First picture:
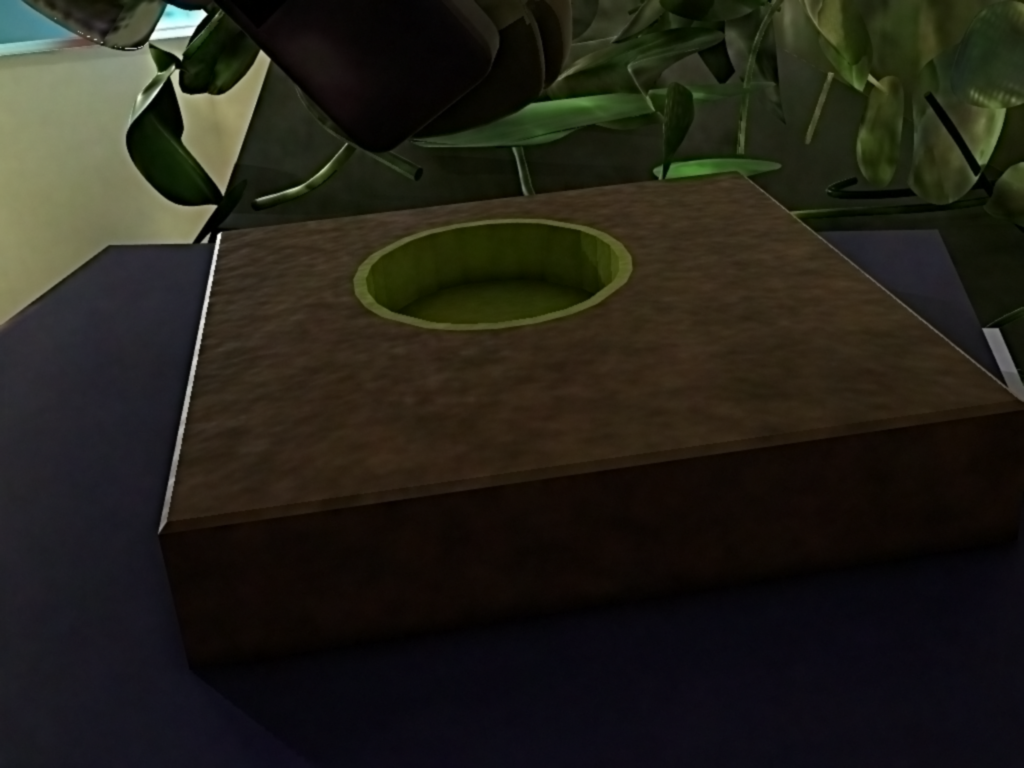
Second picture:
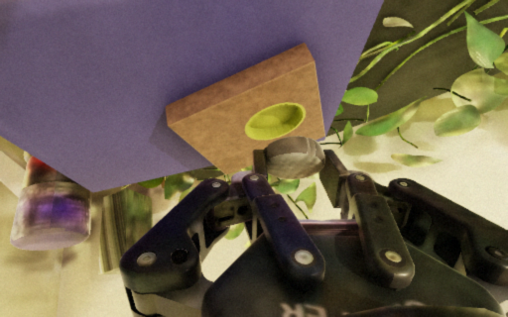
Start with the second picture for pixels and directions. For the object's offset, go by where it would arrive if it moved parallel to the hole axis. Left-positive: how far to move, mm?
4 mm

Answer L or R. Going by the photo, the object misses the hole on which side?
R

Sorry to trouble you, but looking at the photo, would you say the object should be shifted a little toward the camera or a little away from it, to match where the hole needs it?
away

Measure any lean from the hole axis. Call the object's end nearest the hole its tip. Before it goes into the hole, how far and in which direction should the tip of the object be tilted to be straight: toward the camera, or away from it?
8° toward the camera

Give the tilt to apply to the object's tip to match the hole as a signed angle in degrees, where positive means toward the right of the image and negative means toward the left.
-12°

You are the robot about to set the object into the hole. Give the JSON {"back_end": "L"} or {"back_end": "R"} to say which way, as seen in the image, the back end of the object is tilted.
{"back_end": "L"}

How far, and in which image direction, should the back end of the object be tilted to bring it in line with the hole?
12° to the right
